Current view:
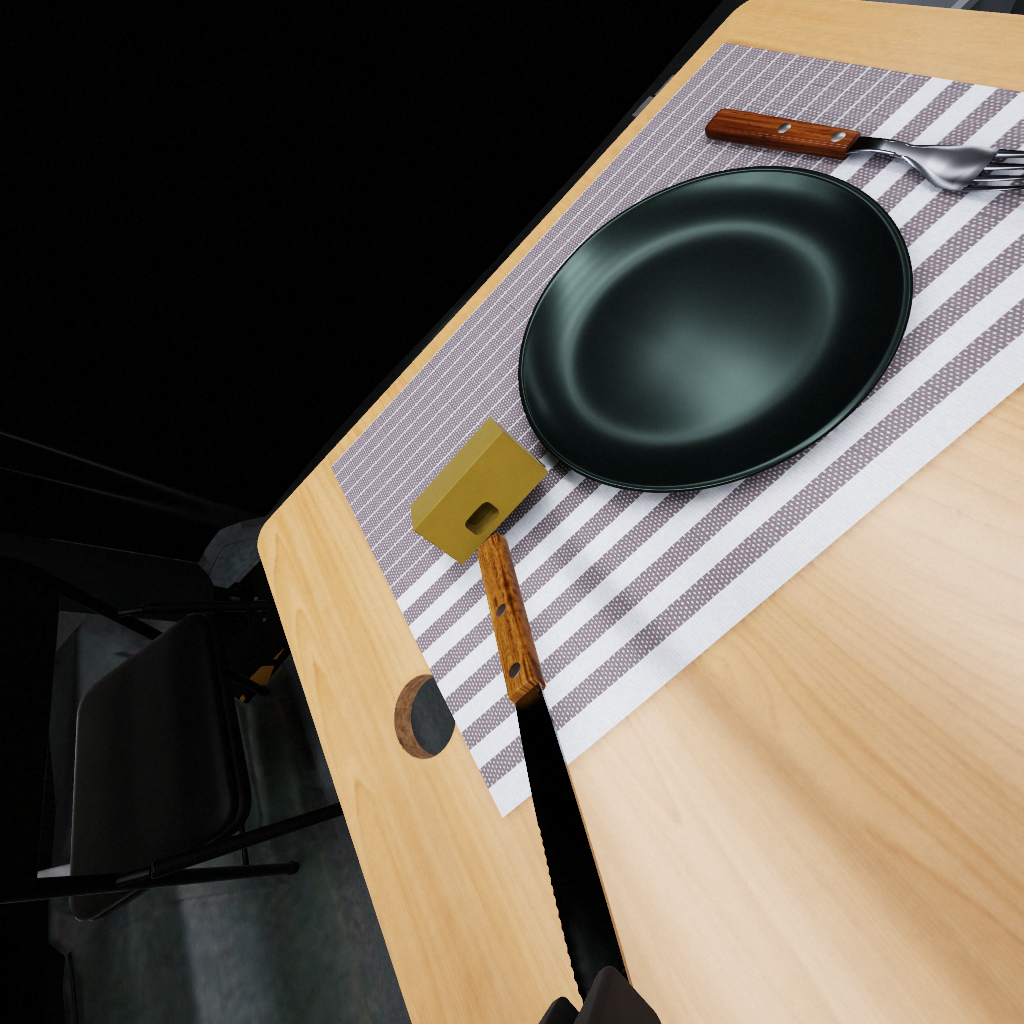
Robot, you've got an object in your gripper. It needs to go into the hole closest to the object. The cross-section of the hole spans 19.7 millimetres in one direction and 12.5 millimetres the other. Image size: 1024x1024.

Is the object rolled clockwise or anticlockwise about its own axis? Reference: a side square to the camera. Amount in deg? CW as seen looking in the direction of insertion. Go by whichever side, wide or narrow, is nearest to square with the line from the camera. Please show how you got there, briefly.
Across its leading end, its midline runs from x=482, y=552 to x=500, y=534
Square to the camera, that would run from x=478, y=547 to x=504, y=540
So it's rolled about 35° anticlockwise
Final answer: 35° anticlockwise
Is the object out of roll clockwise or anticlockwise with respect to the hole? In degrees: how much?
1° anticlockwise
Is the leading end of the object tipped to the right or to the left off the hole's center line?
Right
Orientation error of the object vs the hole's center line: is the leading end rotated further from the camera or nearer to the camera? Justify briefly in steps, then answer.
If it were straight, the object would be seen about 29° from end-on
It's seen about 34° from end-on
Its rear end leans 34 - 29 = 5° further from the camera, so its leading end points nearer to the camera
Final answer: Nearer
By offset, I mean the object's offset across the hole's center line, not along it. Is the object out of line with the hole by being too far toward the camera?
No
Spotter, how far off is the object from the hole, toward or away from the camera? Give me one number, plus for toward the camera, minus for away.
-6.7 mm
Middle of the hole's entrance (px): x=482, y=518
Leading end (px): x=491, y=543
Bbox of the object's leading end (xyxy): [478, 532, 503, 554]
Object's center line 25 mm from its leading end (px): x=498, y=571
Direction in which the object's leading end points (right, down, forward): [-0.18, -0.49, 0.86]
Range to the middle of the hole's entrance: 27.3 cm
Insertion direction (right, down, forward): [-0.22, -0.39, 0.89]
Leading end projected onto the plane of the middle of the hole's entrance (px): x=485, y=529
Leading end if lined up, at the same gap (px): x=488, y=532
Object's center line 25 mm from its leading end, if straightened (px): x=500, y=566
